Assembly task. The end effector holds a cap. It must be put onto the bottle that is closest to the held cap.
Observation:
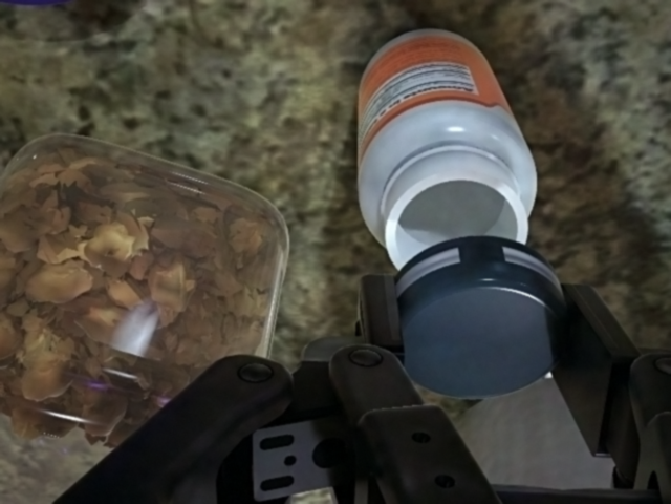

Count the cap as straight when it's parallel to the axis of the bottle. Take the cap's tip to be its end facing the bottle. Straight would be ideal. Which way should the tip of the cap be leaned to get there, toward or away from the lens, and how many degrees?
Away from the lens, 9°
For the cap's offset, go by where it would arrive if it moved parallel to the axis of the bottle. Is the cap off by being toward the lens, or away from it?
Away from the lens, 2.5 mm.
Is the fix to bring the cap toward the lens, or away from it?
Toward the lens, 2.5 mm.
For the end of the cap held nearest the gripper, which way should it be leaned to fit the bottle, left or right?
right
